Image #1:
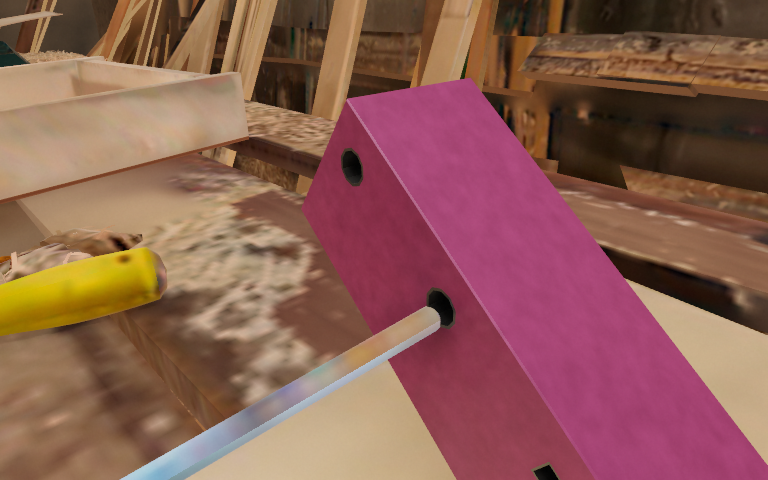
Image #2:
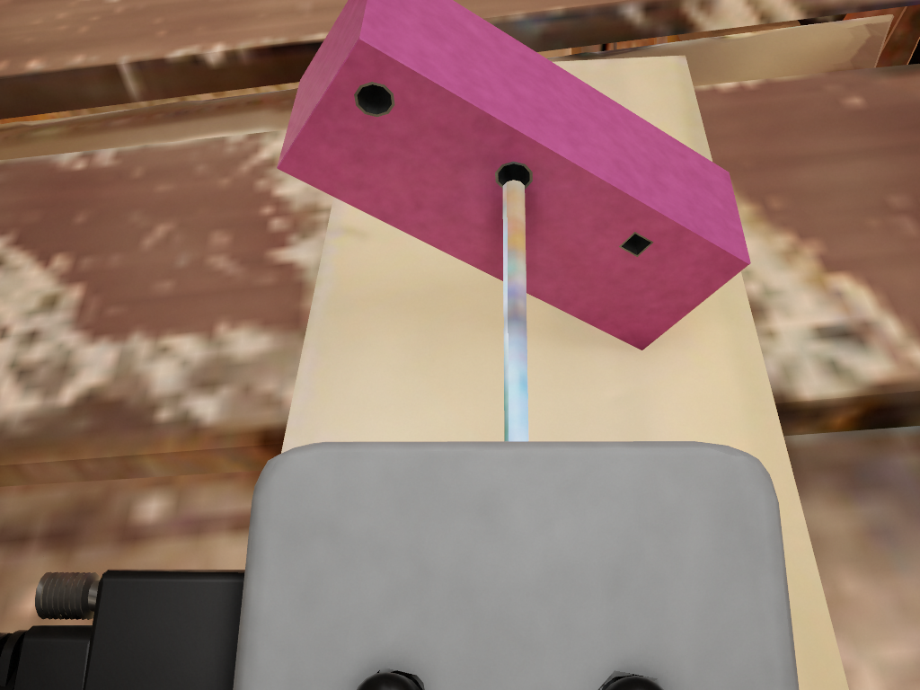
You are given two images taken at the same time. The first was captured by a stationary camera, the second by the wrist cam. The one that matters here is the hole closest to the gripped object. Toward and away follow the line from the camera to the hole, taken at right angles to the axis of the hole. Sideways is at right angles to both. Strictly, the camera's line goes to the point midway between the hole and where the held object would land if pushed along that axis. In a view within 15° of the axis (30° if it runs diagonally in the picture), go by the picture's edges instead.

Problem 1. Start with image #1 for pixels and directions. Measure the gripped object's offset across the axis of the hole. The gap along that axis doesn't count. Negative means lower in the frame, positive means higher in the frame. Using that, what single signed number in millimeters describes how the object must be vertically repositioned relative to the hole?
+1.2 mm
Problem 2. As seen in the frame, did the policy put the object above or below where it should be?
Below
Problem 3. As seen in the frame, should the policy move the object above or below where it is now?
Above
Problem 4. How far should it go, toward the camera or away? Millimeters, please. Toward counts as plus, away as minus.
+1.1 mm
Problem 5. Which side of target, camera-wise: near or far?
Far.
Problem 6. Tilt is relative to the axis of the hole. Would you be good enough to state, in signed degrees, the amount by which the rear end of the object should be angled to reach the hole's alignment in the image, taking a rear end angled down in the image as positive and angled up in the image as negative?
-5°
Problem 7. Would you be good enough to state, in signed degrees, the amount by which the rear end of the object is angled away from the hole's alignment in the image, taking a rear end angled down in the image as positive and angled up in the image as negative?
+5°
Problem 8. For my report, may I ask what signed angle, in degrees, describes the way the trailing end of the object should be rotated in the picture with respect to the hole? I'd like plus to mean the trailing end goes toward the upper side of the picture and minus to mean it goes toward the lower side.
+5°
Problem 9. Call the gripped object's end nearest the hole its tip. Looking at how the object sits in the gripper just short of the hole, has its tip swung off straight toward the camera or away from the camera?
Its tip has swung 4° toward the camera.
